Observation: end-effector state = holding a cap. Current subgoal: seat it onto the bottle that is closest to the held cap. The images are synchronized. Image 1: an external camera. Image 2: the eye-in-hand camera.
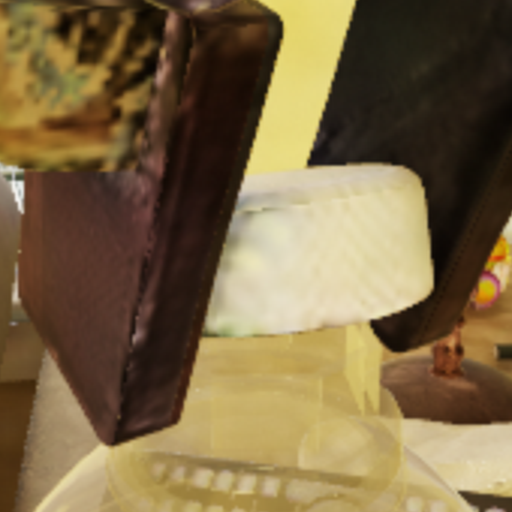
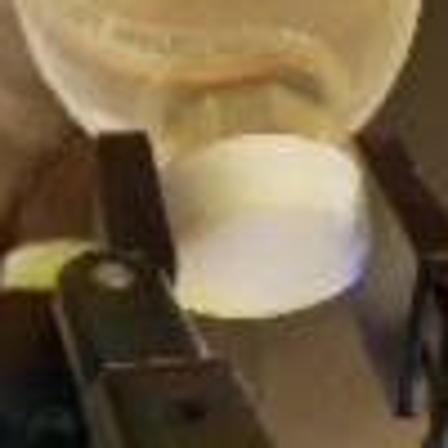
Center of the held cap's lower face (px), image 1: (273, 296)
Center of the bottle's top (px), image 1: (256, 329)
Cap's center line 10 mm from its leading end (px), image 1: (262, 191)
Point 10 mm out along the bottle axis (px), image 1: (257, 230)
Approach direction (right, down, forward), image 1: [0.02, 0.95, 0.31]
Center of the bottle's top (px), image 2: (255, 183)
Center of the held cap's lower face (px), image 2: (253, 196)
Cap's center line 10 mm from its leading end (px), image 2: (260, 264)
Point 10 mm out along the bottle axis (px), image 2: (265, 241)
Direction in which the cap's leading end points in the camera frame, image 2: [-0.02, -0.82, 0.57]
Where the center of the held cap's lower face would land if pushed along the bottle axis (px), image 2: (249, 176)
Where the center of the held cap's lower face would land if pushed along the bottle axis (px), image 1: (273, 332)
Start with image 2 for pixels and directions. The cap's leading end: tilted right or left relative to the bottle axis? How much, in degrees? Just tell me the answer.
Right, 2 degrees
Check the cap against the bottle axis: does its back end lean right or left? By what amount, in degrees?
Left, 2 degrees
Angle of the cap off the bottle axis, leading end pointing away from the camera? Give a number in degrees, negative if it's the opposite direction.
-10
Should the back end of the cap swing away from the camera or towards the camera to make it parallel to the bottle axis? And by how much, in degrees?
Towards, 10 degrees
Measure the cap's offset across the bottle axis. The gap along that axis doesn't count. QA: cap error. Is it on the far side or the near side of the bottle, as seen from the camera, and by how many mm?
Near side, 2 mm
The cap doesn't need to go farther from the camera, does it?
Yes, it does.
